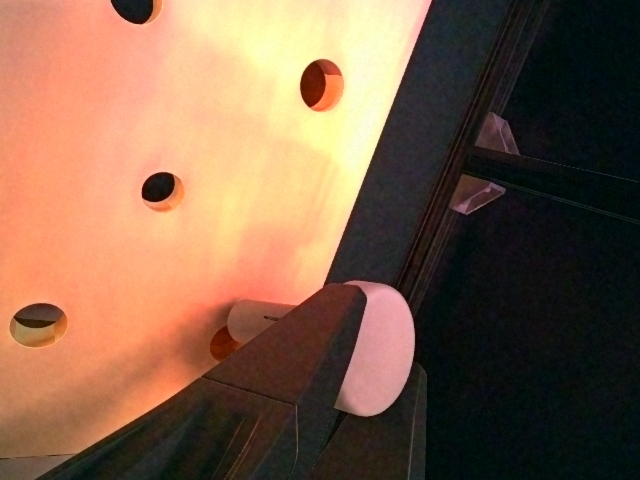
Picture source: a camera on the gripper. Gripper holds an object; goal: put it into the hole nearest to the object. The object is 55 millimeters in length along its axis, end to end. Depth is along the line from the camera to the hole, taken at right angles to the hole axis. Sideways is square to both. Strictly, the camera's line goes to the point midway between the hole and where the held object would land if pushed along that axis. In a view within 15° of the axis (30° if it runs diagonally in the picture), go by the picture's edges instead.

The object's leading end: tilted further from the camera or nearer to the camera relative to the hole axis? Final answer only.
further
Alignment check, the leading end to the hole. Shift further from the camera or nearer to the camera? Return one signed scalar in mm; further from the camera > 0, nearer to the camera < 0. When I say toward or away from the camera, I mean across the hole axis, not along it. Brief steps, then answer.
Leading end at x=244, y=320, hole at x=231, y=343
Gap along the axis ≈ 11.1 mm
Pushed straight in, it lands at x=232, y=305
Its miss has a component of 29.7 px nearer to the camera
Scale that way ≈ 2.28 px/mm
Offset = 29.7 / 2.28 = 13.0 mm
=> 13.0
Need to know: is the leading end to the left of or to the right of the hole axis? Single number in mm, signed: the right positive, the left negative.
7.8
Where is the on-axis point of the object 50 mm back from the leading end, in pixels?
x=366, y=346
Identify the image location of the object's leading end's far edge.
x=255, y=334
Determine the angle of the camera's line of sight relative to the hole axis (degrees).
38 deg
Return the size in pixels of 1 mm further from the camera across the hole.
2.2
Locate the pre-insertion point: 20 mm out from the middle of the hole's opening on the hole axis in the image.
x=252, y=374
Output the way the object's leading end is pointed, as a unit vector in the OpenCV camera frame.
[-0.73, -0.02, 0.68]
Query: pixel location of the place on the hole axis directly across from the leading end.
x=242, y=359
